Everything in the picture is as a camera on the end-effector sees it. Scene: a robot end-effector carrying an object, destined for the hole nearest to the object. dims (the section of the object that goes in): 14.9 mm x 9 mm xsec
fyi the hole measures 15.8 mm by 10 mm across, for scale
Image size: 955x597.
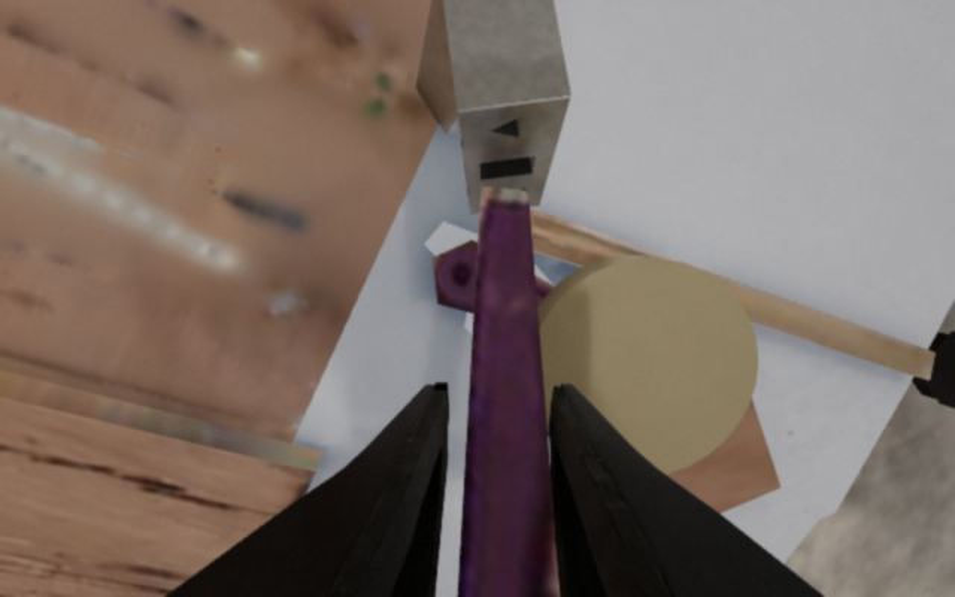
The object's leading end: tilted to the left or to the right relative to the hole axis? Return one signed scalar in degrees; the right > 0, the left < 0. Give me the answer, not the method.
6.3
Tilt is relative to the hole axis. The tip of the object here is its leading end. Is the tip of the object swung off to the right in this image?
Yes.
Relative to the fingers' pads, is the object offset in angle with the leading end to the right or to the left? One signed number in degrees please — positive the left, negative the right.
0.6
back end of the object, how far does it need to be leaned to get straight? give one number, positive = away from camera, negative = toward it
+13.2°
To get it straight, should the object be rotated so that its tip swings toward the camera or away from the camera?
Toward the camera
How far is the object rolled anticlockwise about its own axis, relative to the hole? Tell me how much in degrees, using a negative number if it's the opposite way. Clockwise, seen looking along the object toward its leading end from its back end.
-5.1
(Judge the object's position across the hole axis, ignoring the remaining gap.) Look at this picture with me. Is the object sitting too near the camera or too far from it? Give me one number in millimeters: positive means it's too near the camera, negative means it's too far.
-5.1 mm
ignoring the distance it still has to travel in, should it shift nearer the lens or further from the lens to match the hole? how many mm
nearer the lens, 5.1 mm
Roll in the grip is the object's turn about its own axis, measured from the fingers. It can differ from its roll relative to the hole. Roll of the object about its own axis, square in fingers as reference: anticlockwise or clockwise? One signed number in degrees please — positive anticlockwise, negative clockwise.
-5.2
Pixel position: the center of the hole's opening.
(507,168)
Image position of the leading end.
(503,196)
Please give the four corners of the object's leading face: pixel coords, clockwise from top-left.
(481,186), (528,188), (523,206), (479,204)
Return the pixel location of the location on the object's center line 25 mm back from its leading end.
(503,270)
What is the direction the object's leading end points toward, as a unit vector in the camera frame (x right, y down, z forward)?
[0.02, -0.92, 0.39]
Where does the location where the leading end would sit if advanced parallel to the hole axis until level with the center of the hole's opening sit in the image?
(500,178)
